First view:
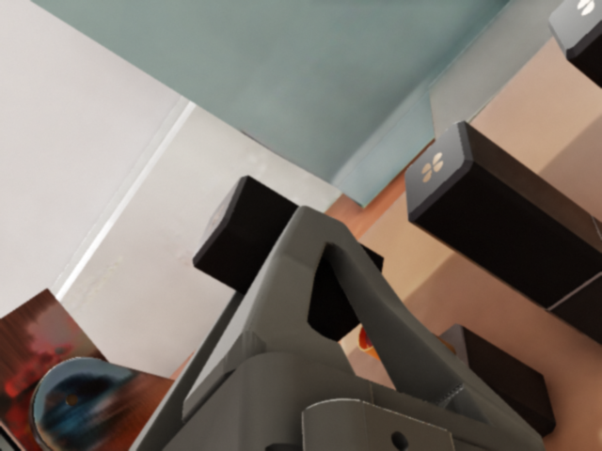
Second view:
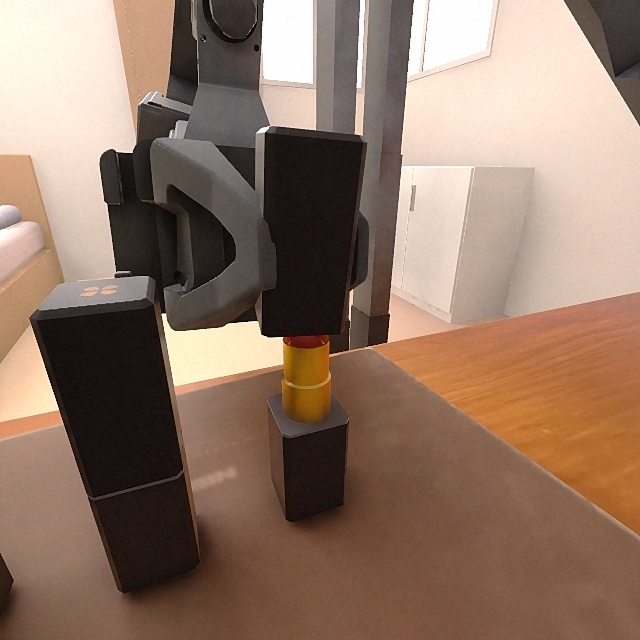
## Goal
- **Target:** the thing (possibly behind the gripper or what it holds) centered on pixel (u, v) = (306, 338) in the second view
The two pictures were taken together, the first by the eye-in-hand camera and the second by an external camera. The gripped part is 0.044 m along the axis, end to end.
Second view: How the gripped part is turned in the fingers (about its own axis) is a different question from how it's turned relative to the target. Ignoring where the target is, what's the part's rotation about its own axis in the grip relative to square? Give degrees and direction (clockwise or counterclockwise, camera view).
7.4° clockwise

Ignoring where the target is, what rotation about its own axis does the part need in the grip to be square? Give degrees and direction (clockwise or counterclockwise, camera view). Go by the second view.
7.4° counterclockwise

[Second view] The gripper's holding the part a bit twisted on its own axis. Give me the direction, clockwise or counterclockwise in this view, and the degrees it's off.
Clockwise, 7.4°

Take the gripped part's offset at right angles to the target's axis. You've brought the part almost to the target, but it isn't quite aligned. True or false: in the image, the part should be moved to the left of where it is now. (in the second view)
False

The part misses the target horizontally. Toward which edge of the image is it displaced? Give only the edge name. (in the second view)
left

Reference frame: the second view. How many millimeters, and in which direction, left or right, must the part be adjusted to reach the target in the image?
2.4 mm, right

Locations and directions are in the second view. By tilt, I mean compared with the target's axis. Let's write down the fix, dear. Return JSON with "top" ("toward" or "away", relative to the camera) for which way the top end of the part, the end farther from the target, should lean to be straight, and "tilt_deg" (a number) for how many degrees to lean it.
{"top": "away", "tilt_deg": 2.6}

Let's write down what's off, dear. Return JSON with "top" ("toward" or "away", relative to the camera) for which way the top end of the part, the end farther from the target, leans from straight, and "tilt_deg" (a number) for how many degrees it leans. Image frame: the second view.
{"top": "toward", "tilt_deg": 2.6}

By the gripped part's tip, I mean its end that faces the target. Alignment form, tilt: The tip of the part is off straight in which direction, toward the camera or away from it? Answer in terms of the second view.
The tip is off straight by 2.6° away from the camera.

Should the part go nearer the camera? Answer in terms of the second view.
No

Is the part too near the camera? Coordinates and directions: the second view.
Yes

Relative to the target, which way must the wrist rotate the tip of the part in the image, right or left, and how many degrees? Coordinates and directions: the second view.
Right, 4.2 degrees

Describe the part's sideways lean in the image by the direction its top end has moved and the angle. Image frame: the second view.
Right, 4.2°
